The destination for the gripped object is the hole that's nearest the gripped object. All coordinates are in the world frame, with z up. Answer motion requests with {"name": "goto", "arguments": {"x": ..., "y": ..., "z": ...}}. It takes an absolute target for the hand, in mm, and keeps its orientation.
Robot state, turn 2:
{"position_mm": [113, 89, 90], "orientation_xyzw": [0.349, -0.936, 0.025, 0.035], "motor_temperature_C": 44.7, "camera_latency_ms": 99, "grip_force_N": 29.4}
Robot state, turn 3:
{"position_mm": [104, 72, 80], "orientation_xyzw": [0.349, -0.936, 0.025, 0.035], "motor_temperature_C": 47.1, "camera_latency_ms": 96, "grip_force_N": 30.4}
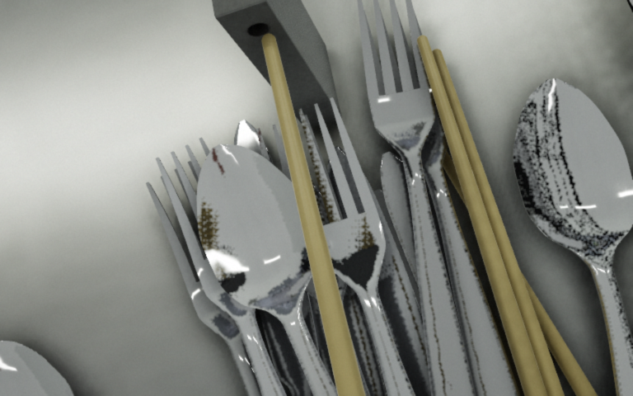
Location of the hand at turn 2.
[113, 89, 90]

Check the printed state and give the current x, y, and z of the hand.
[104, 72, 80]

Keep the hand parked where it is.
{"name": "goto", "arguments": {"x": 104, "y": 72, "z": 80}}

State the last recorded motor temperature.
47.1 C
